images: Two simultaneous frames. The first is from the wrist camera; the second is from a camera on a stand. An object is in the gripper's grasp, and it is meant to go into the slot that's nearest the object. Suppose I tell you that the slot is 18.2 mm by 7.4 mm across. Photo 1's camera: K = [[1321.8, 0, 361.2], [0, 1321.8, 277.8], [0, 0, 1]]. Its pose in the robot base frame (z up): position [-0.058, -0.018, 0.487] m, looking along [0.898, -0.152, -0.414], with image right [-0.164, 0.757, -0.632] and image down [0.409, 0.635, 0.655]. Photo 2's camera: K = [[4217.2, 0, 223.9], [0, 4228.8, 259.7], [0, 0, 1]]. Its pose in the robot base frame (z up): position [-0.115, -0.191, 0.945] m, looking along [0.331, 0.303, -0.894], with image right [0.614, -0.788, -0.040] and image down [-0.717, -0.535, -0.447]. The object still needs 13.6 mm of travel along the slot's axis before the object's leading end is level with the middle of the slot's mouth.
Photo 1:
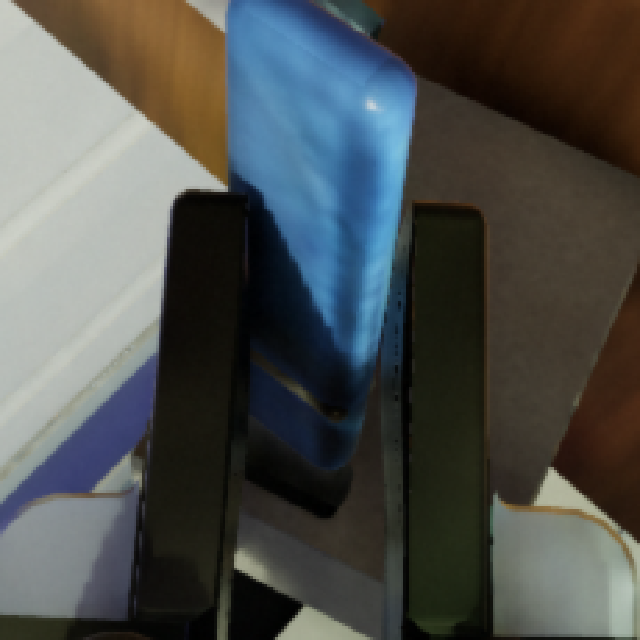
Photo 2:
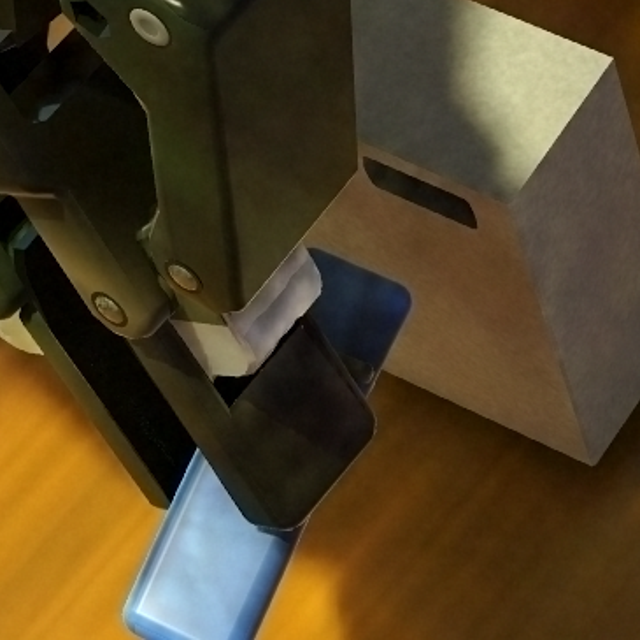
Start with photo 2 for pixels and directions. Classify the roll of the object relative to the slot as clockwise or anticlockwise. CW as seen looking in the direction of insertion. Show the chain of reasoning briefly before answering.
Across its leading end, its midline runs from (305, 243) to (417, 292)
Matched to the slot, that would run from (308, 249) to (414, 286)
So it's rolled about 15° clockwise
Answer: clockwise
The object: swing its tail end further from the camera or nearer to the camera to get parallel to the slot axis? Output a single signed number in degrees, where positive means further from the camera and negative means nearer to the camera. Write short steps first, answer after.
If it were straight, the object would be seen about 68° from end-on
It's seen about 74° from end-on
Its tail end leans 74 - 68 = 6° further from the camera, so its leading end points nearer to the camera
Answer: -6
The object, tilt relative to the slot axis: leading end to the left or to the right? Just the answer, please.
left
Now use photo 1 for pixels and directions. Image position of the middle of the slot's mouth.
(278, 462)
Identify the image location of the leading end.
(288, 424)
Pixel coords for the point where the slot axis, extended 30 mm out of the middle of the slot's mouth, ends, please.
(294, 362)
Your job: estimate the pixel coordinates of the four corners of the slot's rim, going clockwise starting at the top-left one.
(226, 403), (360, 470), (332, 524), (196, 454)
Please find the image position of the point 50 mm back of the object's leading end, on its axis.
(321, 101)
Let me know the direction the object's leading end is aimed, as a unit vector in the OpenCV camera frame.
[-0.10, 0.61, 0.79]
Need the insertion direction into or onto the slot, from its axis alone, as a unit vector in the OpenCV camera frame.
[-0.11, 0.45, 0.88]
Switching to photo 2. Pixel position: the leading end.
(360, 268)
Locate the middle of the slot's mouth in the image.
(419, 192)
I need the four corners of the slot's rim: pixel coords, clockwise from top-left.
(358, 152), (470, 201), (480, 232), (369, 184)
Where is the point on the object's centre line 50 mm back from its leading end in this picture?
(194, 599)
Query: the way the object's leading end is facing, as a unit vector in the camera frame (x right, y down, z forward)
[0.44, -0.86, 0.26]
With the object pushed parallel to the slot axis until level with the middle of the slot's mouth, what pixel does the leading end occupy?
(416, 191)
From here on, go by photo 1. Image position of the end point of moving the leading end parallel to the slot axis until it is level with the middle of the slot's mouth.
(282, 464)
